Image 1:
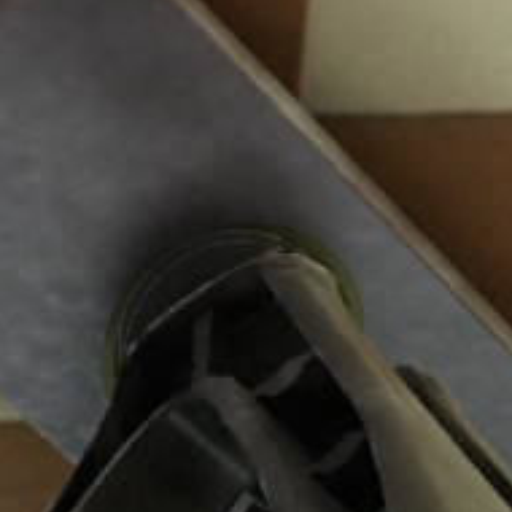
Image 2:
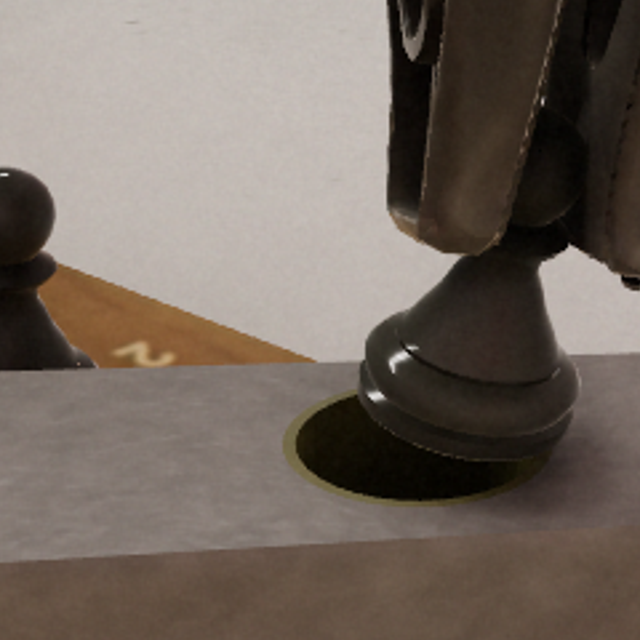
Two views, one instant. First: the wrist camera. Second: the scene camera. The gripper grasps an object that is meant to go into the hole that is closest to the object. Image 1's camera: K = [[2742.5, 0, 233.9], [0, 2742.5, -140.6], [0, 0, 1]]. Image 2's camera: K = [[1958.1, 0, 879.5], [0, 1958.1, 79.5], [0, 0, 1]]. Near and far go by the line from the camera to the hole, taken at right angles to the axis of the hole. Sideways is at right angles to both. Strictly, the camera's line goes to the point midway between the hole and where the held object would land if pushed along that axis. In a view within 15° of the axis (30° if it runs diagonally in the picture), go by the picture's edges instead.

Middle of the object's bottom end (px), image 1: (228, 336)
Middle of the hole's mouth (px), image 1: (234, 346)
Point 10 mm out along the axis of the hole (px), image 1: (276, 419)
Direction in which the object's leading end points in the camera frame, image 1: [-0.20, -0.18, 0.96]
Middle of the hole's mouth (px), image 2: (419, 440)
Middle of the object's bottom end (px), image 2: (462, 407)
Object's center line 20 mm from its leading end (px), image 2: (529, 160)
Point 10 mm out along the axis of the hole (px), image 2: (426, 316)
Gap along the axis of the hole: 0.30 cm
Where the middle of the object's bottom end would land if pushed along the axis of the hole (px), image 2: (460, 443)
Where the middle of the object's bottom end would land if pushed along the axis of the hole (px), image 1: (216, 315)
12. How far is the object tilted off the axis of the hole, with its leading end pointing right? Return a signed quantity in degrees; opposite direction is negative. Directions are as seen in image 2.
-10
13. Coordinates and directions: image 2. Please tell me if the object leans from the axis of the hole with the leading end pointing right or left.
Left
